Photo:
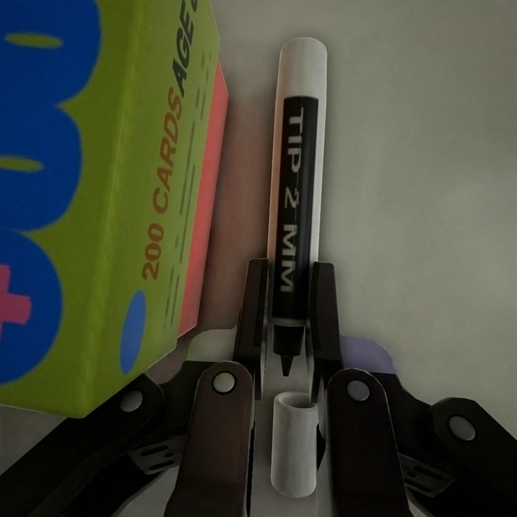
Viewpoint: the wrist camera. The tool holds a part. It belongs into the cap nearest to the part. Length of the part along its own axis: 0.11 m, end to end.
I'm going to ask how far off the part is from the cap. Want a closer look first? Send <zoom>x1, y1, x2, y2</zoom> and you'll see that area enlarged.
<zoom>230, 230, 410, 410</zoom>
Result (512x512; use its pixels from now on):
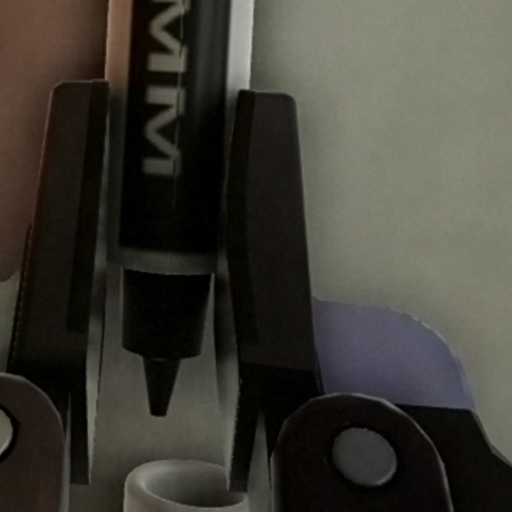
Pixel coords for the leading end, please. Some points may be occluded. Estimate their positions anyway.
[158, 413]
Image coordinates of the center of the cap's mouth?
[194, 483]
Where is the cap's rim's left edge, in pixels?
[143, 477]
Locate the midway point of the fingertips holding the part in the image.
[169, 147]
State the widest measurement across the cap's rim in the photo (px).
103
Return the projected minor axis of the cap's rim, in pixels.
39
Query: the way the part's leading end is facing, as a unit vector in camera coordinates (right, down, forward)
[-0.05, 1.00, 0.00]
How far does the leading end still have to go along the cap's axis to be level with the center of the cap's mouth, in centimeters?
0.8 cm
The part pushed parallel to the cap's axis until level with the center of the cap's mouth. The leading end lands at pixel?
[153, 483]
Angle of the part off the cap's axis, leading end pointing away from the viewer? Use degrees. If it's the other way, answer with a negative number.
2.2
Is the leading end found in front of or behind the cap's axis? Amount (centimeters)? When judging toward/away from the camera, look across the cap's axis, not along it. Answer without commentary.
0.2 cm in front
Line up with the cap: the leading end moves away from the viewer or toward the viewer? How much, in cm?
0.2 cm away
